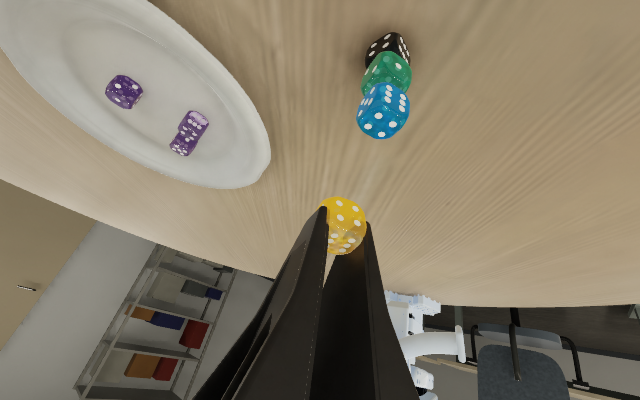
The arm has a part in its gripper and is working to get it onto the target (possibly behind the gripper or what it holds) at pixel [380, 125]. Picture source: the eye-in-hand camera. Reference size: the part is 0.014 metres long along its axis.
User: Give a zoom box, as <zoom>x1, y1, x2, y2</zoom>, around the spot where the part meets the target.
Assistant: <zoom>250, 50, 500, 300</zoom>
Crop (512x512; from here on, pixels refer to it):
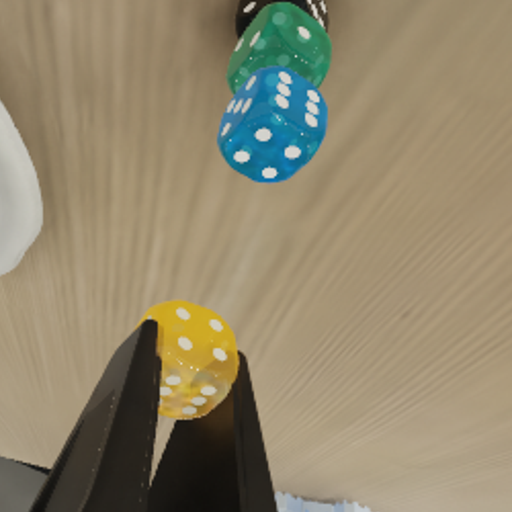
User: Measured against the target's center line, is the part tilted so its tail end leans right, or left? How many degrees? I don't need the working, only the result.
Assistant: 13 deg right
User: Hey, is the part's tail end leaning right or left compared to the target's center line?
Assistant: right
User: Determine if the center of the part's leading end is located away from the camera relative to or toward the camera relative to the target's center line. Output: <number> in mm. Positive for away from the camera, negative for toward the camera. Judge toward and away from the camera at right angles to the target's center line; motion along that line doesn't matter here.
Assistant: +15.3
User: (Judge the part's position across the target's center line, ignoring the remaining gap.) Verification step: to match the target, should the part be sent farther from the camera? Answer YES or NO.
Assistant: NO
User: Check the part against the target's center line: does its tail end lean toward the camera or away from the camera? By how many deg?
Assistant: 15 deg toward
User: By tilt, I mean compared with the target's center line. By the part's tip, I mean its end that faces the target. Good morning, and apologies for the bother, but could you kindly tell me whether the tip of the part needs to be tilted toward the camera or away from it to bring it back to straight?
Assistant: Toward
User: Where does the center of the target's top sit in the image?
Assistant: (266, 154)
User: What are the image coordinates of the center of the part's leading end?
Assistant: (177, 327)
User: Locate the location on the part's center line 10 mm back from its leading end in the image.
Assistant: (180, 374)
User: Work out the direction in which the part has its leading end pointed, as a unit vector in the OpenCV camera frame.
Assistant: [0.01, -0.72, 0.70]
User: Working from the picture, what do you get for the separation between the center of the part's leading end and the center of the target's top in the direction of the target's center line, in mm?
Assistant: 27.5
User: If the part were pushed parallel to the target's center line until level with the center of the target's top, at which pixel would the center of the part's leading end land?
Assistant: (205, 206)
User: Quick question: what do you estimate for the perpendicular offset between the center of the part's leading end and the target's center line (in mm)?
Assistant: 17.8
